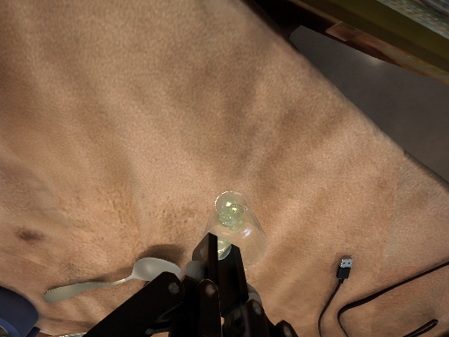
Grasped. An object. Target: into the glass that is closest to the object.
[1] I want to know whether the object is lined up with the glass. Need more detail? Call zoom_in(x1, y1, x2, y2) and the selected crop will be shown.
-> zoom_in(120, 150, 290, 320)
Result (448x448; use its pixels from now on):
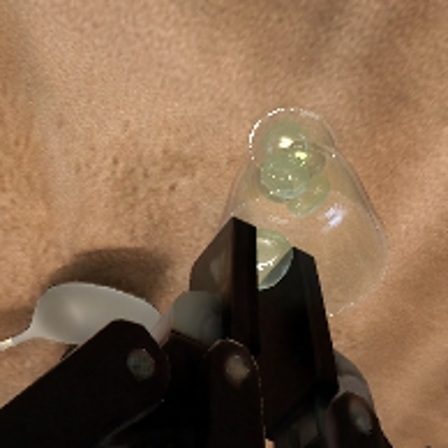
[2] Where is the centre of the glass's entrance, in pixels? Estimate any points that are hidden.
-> (300,259)
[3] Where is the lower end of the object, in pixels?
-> (258,249)
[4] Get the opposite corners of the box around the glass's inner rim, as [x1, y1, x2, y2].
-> [217, 193, 384, 318]
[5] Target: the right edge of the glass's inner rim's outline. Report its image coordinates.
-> (384,257)
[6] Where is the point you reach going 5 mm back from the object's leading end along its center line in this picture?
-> (258,263)
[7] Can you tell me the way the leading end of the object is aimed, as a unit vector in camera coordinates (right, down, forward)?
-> [-0.03, -0.33, 0.94]
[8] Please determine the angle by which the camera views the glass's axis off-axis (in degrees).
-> 46°
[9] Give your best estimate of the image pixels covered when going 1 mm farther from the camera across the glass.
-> 2.6
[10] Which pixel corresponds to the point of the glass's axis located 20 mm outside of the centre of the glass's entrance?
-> (305,322)
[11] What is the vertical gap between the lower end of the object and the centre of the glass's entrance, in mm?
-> 4.1 mm
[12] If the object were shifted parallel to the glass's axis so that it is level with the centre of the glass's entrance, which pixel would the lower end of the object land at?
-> (258,238)
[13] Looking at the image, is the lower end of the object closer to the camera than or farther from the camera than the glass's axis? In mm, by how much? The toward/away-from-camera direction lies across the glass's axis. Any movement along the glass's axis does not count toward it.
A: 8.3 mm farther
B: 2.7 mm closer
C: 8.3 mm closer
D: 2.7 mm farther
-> C
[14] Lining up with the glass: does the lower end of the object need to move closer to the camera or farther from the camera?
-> Farther
